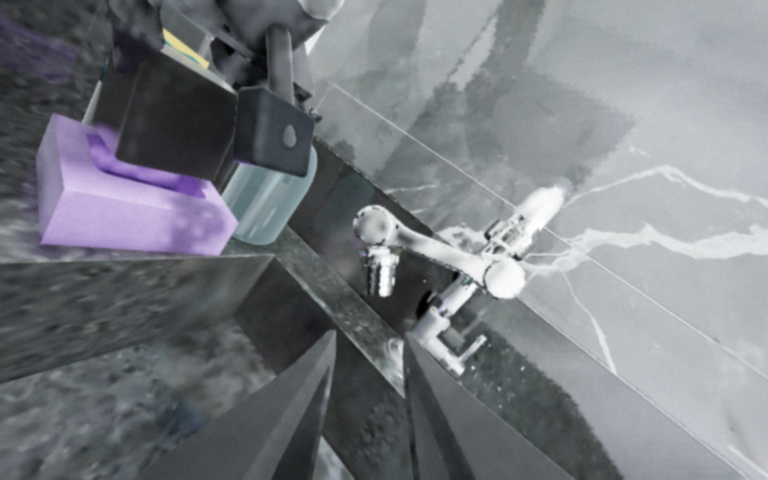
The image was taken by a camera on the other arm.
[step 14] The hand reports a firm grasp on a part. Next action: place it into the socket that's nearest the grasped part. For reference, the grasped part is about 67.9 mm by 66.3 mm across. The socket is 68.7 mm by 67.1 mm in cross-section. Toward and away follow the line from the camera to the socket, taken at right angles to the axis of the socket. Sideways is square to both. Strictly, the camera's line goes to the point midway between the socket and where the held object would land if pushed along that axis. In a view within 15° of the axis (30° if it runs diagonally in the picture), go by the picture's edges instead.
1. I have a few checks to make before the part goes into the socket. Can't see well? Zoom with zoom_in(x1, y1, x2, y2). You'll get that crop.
zoom_in(20, 40, 240, 260)
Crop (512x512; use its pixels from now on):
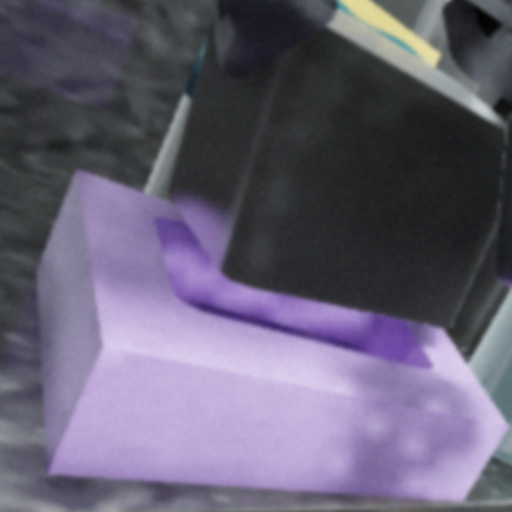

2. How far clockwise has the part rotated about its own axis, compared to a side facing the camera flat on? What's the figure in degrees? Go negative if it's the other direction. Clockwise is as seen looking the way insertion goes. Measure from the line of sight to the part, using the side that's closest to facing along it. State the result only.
-22

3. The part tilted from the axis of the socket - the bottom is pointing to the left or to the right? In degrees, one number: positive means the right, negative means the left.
5

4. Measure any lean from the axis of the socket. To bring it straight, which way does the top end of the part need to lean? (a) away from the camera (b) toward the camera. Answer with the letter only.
a

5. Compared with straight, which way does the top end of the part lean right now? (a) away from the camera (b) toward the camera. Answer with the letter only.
b

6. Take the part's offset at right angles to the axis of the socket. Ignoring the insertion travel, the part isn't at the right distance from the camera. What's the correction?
Bring it closer to the camera.

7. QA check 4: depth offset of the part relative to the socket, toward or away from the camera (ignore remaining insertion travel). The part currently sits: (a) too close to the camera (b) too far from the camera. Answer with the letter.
b

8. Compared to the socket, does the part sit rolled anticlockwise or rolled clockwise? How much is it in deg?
7° anticlockwise

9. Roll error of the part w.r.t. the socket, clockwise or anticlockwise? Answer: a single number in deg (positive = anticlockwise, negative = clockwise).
7

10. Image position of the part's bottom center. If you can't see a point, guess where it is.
[324, 266]

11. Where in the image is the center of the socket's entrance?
[306, 298]

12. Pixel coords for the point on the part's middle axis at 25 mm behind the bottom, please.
[345, 209]

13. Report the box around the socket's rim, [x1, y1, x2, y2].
[151, 211, 438, 372]

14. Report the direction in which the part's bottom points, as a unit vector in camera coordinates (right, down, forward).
[-0.57, 0.78, 0.26]

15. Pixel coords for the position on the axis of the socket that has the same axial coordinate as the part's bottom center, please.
[318, 276]

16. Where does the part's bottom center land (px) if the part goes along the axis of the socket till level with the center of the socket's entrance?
[313, 288]

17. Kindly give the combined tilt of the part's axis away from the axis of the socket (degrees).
5
